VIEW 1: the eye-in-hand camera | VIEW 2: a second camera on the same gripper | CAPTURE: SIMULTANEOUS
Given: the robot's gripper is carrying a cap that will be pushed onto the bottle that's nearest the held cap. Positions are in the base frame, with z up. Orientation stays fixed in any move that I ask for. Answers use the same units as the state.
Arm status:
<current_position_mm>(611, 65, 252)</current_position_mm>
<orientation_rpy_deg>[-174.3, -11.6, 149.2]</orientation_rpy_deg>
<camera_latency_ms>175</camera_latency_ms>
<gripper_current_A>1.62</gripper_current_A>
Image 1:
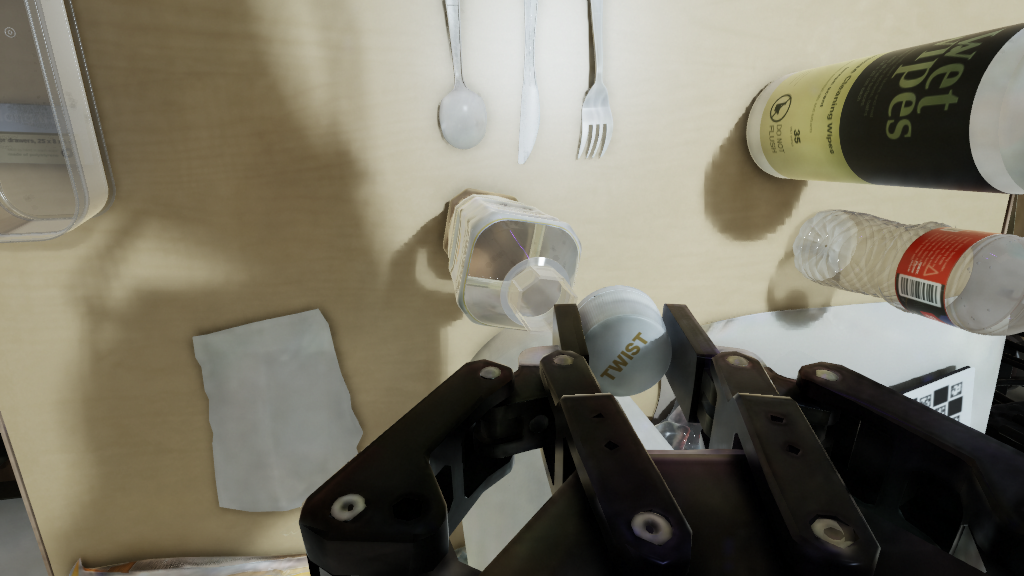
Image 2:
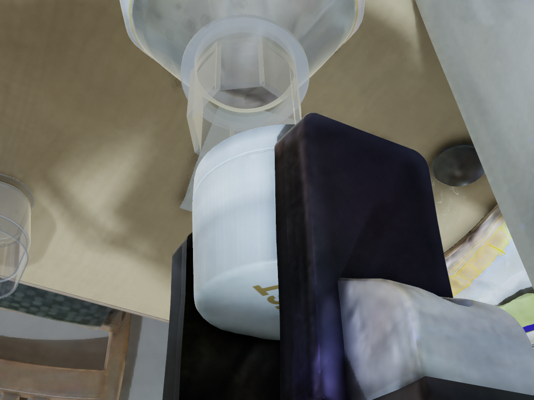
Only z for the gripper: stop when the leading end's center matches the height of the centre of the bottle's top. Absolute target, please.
(611, 65, 218)
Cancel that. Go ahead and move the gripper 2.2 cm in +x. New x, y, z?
(633, 65, 252)
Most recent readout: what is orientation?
[-174.3, -11.6, 149.2]
